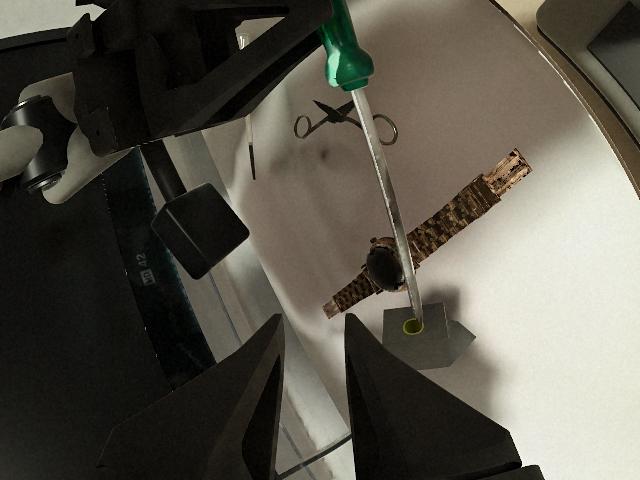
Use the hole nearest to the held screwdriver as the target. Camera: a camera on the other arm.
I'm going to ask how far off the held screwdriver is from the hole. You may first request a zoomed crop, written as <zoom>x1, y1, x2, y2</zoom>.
<zoom>360, 270, 460, 370</zoom>
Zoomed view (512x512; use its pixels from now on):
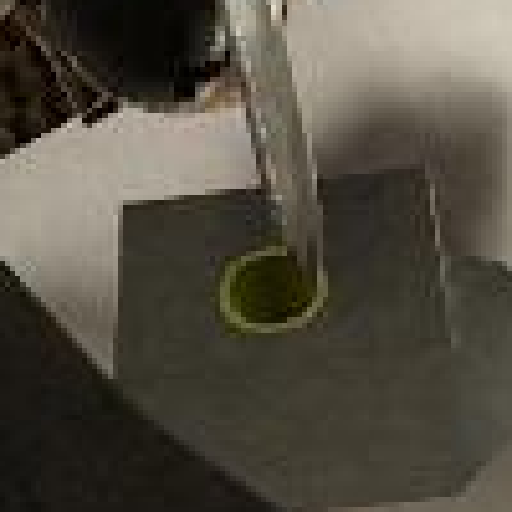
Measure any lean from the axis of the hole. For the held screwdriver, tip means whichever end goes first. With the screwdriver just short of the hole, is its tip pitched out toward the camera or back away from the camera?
Out toward the camera
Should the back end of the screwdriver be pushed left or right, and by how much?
Right, 3°
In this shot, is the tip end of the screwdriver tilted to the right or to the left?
It's tilted to the right.
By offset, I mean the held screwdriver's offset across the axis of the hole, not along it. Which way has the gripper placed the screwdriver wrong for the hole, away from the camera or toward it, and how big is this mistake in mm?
Toward the camera, 1.3 mm.
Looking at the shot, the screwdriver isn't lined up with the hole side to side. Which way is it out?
Right
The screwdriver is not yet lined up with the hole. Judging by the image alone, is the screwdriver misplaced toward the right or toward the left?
Toward the right
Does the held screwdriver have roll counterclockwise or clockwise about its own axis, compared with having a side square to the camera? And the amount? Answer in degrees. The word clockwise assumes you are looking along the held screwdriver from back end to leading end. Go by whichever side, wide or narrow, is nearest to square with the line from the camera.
Unclear from this view: probably between 0° and 31° counterclockwise. A closer look or another angle would help.
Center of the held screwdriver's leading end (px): [312, 287]
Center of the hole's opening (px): [273, 288]
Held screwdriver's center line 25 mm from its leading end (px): [268, 90]
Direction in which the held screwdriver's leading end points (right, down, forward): [0.32, 0.88, 0.35]
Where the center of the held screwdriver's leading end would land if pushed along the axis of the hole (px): [312, 291]
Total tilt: 10°
